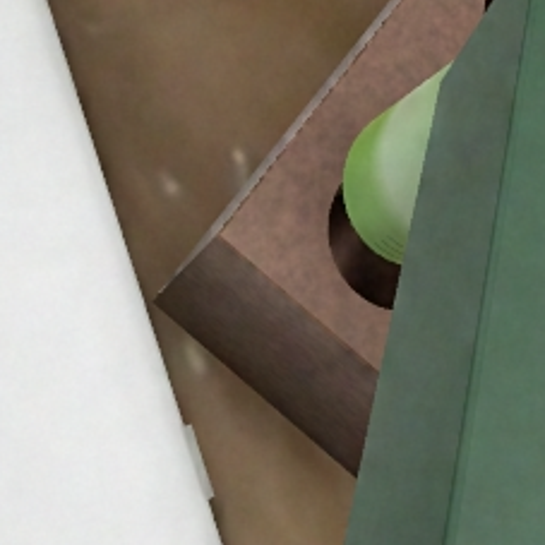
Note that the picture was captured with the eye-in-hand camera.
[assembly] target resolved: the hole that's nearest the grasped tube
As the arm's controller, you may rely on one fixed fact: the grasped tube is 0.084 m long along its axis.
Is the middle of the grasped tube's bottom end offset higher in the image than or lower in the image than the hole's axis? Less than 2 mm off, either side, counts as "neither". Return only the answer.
neither
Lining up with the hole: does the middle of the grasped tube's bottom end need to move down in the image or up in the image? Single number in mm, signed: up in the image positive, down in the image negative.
-1
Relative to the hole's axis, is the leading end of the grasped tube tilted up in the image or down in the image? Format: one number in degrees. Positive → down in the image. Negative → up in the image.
-4
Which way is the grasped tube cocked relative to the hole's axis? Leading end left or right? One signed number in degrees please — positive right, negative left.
+1
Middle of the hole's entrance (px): (404, 229)
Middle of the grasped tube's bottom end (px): (413, 187)
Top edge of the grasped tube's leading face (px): (416, 110)
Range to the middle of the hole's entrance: 22.9 cm
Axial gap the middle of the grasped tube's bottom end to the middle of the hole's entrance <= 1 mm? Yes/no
No
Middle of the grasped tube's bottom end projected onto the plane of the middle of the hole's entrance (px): (374, 218)
